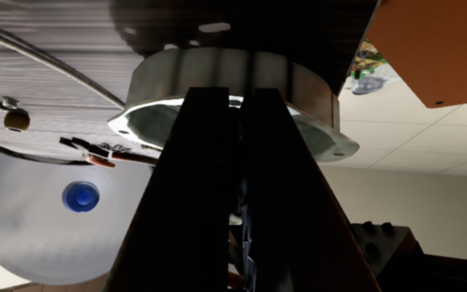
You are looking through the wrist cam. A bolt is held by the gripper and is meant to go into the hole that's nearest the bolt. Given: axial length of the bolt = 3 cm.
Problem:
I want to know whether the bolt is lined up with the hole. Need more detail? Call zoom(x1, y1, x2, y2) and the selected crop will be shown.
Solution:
zoom(130, 50, 320, 240)
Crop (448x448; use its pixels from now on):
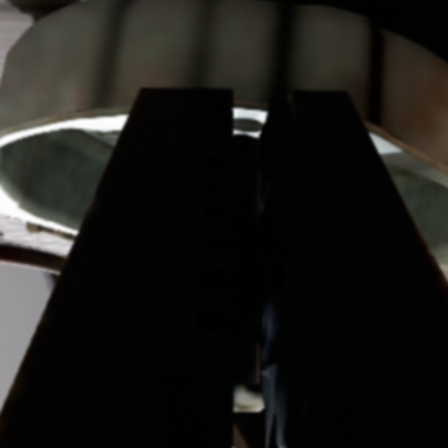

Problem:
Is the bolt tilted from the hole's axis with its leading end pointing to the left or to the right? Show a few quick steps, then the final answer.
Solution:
Leading end at [241, 138]
30 mm back along its center line: [239, 409]
If it were straight, that would be at [212, 407]
The difference has a component of 27.1 px to the right
At about 9.57 px/mm, that's 27.1 / 9.57 = 2.8 mm
Its tail end leans asin(2.8 / 30) = 5° that way, so its leading end points to the left
Answer: Left

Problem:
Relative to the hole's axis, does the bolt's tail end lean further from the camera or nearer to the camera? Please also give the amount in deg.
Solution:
0°

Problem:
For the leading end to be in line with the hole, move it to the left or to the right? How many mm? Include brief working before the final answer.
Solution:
Leading end at [241, 138], hole at [246, 125]
Gap along the axis ≈ 2.9 mm
Pushed straight in, it lands at [243, 114]
Its miss has a component of 3.4 px to the left
Scale that way ≈ 8.53 px/mm
Offset = 3.4 / 8.53 = 0.4 mm
Answer: 0.4 mm right

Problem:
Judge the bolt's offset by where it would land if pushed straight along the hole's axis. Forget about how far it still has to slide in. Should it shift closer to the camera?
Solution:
No

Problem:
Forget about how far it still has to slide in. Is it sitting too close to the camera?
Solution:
Yes
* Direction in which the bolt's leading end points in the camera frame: [0.01, -0.97, 0.23]
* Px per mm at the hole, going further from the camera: 3.1
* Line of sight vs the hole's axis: 69°
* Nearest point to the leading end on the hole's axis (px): [243, 148]
